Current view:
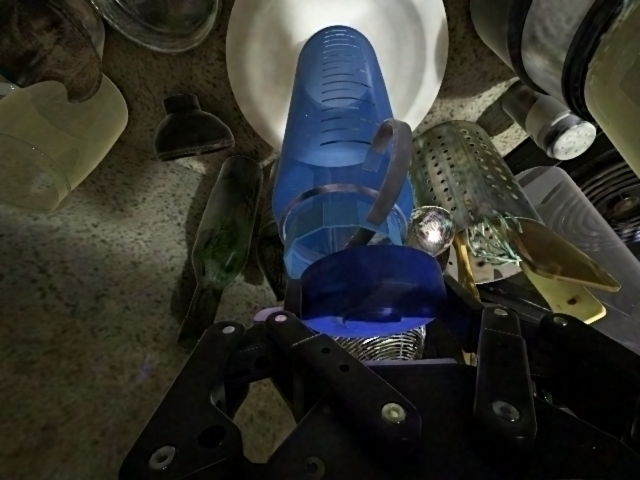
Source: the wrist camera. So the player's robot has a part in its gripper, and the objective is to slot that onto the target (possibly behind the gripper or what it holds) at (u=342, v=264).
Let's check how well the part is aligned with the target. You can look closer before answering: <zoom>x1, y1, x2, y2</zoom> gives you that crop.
<zoom>250, 170, 520, 440</zoom>
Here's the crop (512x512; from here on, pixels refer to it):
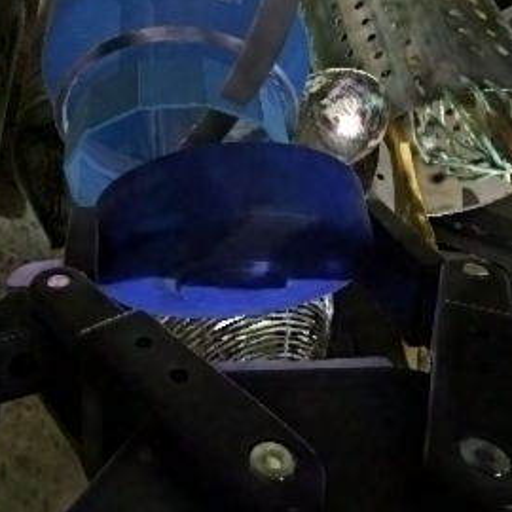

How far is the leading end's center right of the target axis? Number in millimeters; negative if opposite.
13

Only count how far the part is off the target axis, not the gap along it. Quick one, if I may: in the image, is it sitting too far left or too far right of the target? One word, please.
right

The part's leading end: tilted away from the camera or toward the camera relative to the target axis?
toward

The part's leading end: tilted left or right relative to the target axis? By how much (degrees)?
1.3° left

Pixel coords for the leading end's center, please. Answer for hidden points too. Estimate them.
(225, 209)

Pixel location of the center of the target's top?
(176, 179)

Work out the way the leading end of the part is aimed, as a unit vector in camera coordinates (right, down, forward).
[-0.03, -0.82, 0.57]

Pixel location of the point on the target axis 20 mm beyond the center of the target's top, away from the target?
(178, 239)

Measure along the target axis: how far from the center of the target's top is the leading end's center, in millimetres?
12 mm

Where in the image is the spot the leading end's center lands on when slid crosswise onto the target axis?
(177, 212)

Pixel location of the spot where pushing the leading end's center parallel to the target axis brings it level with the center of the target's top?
(221, 175)
